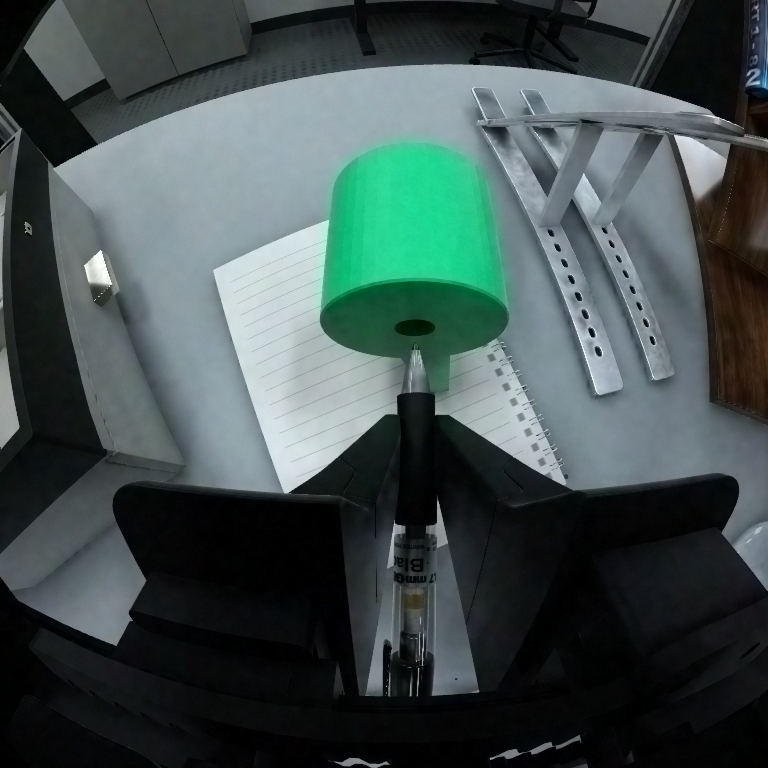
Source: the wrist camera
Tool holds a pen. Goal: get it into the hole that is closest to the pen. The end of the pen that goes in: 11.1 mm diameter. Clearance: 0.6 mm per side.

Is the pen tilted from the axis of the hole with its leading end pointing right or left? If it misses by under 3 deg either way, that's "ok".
ok

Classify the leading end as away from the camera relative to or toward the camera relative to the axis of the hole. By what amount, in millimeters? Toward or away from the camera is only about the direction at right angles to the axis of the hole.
4.6 mm away

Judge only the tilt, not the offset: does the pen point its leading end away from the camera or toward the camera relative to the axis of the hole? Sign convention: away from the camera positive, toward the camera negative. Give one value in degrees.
-1
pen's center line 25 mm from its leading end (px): [416, 424]
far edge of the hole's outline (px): [414, 336]
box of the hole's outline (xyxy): [394, 319, 435, 336]
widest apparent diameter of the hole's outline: 41 px
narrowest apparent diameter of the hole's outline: 17 px
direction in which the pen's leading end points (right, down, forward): [0.01, -0.97, 0.25]
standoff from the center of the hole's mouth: 2.7 mm
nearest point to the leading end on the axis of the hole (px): [414, 336]
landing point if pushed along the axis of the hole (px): [415, 334]
